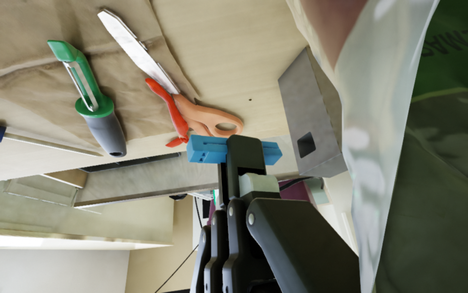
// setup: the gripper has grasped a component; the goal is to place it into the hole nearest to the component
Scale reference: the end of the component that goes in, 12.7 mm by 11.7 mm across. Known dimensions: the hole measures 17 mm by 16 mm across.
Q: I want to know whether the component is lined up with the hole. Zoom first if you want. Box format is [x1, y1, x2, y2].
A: [220, 80, 370, 230]
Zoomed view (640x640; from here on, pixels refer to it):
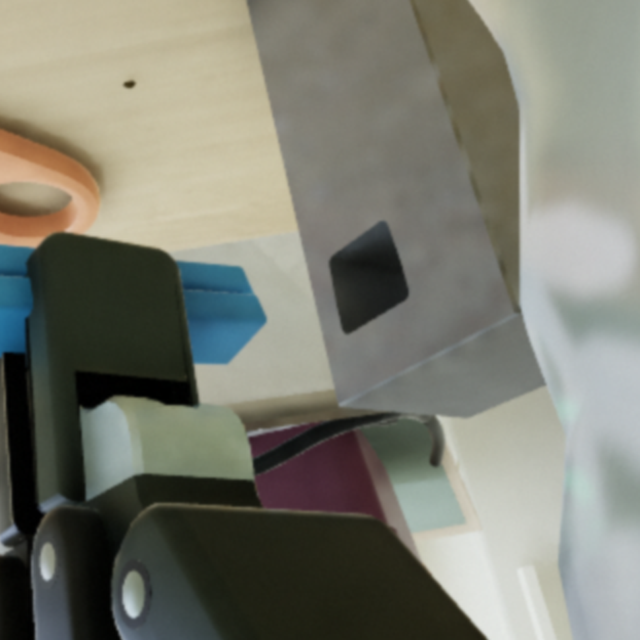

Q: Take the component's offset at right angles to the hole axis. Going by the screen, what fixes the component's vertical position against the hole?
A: Bring it higher

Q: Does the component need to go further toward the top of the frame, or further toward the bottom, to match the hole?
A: Further toward the top

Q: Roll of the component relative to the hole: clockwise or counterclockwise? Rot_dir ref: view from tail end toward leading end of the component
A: Counterclockwise

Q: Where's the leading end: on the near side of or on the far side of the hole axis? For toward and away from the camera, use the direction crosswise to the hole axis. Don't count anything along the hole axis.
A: Near side

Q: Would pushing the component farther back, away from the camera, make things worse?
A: No

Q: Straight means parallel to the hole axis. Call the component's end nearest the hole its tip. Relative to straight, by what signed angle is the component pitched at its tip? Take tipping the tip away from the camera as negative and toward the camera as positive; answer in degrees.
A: -3°

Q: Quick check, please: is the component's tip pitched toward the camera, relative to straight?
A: No

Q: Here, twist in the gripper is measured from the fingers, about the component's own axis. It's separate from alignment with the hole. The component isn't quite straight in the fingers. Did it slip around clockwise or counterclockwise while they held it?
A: It slipped around counterclockwise, 11 degrees.

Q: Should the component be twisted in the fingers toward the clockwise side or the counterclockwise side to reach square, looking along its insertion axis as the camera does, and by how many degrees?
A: the clockwise side, 11 degrees

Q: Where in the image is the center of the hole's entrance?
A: x=365, y=277

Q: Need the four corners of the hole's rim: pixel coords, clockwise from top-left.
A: x=325, y=260, x=387, y=215, x=410, y=297, x=344, y=337

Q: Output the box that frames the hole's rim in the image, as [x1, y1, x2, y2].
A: [325, 215, 410, 337]

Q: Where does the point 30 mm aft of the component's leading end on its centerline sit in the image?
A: x=73, y=307

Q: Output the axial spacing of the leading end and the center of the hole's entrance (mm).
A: 30.9 mm

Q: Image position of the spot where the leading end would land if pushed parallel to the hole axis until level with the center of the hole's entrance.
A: x=387, y=335

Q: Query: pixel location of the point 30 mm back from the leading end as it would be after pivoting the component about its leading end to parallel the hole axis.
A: x=70, y=292
